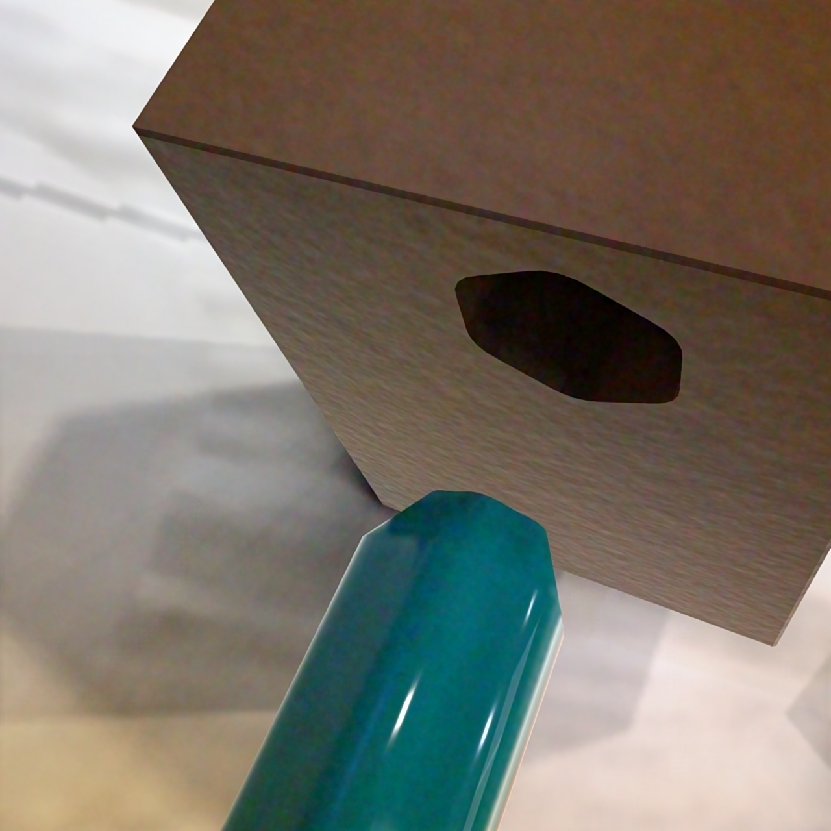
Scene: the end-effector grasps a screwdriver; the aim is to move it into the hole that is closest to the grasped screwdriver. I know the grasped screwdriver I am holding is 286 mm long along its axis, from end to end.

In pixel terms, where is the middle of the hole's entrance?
(566, 342)

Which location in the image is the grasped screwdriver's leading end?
(493, 513)

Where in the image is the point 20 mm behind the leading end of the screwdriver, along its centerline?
(411, 712)

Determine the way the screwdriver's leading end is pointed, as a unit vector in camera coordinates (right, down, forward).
[0.39, -0.83, 0.41]

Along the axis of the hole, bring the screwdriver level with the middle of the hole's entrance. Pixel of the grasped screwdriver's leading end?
(566, 342)

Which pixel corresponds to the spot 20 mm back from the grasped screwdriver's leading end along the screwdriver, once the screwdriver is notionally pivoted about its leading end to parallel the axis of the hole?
(408, 713)

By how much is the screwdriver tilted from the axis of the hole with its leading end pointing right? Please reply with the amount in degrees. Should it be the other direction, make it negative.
-1

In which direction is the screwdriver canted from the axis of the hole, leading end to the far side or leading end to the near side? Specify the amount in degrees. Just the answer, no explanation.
Far side, 5°
